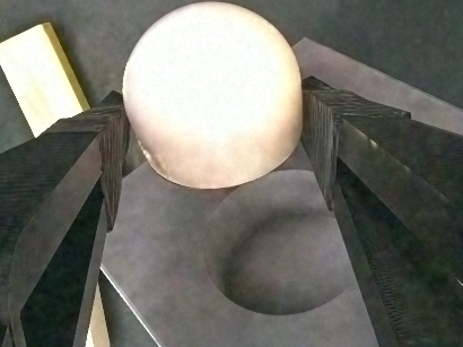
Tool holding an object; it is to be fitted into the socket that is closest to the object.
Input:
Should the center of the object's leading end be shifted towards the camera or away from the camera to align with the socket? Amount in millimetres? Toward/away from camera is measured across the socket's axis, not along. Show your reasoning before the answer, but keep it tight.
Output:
Leading end at (222, 133), socket at (283, 235)
Gap along the axis ≈ 29.4 mm
Pushed straight in, it lands at (254, 211)
Its miss has a component of 33.2 px away from the camera
Scale that way ≈ 3.28 px/mm
Offset = 33.2 / 3.28 = 10.1 mm
So: Towards, 10.1 mm
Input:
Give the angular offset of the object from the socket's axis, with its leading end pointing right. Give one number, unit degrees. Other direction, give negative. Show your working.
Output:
Leading end at (222, 133)
30 mm back along its center line: (196, 23)
If it were straight, that would be at (180, 32)
The difference has a component of 18.7 px right
At about 4.93 px/mm, that's 18.7 / 4.93 = 3.8 mm
Its tail end leans asin(3.8 / 30) = 7° that way, so its leading end points left
So: -7
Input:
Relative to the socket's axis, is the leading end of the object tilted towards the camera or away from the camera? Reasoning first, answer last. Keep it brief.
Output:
Leading end at (222, 133)
30 mm back along its center line: (196, 23)
If it were straight, that would be at (180, 32)
The difference has a component of 3.4 px away from the camera
At about 2.7 px/mm, that's 3.4 / 2.7 = 1.3 mm
Its tail end leans asin(1.3 / 30) = 2° that way, so its leading end points towards the camera
So: Towards
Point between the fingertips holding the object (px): (213, 99)
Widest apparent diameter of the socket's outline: 169 px
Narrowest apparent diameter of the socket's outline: 142 px
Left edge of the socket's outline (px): (205, 265)
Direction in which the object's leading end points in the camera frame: [0.22, 0.81, 0.54]
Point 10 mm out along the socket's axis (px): (273, 210)
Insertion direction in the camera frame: [0.33, 0.75, 0.58]
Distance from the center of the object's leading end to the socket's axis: 11.0 mm
